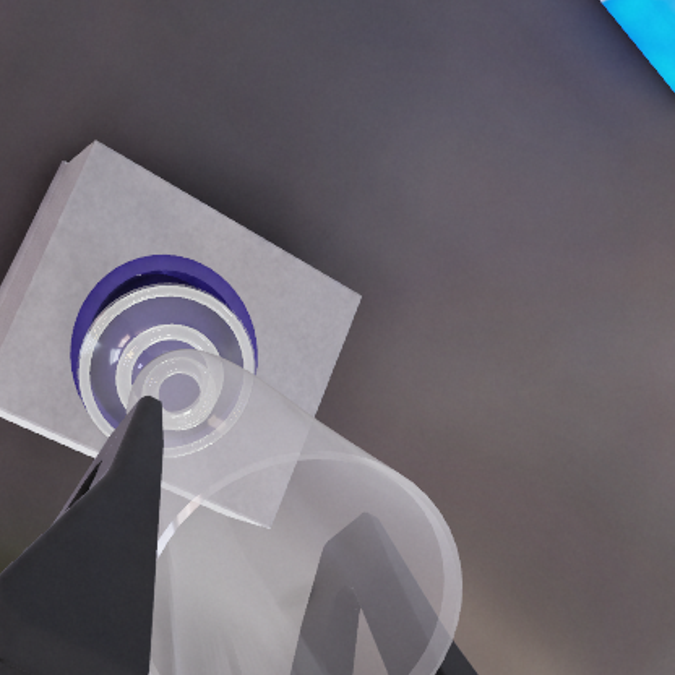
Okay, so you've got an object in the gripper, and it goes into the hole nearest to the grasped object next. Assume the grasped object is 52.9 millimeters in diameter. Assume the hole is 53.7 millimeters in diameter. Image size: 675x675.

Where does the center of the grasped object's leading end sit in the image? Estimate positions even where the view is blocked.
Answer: (167, 372)

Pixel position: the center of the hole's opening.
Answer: (168, 355)

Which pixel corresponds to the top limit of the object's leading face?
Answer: (163, 283)

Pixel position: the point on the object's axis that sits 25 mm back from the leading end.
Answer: (179, 393)

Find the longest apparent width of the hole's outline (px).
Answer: 170

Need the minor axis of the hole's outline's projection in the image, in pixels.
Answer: 157

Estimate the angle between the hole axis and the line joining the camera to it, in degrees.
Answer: 21.4

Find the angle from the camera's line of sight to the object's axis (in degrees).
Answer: 15.4

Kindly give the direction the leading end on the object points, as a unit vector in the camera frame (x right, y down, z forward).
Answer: [-0.18, -0.26, 0.95]

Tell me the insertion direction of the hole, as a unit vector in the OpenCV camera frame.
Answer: [-0.41, -0.02, 0.91]

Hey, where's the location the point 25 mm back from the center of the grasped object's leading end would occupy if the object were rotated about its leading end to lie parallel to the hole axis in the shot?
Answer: (200, 371)

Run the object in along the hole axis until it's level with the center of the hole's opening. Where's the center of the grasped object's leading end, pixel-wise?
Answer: (146, 373)

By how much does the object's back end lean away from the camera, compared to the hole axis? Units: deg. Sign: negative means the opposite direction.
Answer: -14.3

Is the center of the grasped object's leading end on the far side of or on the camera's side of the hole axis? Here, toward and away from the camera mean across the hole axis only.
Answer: camera's side

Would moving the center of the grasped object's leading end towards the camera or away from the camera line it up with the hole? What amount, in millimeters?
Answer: 8 mm away

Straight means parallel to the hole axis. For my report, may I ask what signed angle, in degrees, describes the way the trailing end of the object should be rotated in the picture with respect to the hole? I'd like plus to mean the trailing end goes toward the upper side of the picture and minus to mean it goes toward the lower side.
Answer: +13.2°

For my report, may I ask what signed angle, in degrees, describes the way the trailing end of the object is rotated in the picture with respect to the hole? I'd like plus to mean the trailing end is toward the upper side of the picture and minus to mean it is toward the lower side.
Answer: -13.2°

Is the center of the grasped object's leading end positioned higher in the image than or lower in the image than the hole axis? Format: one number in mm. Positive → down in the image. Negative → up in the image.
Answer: 5
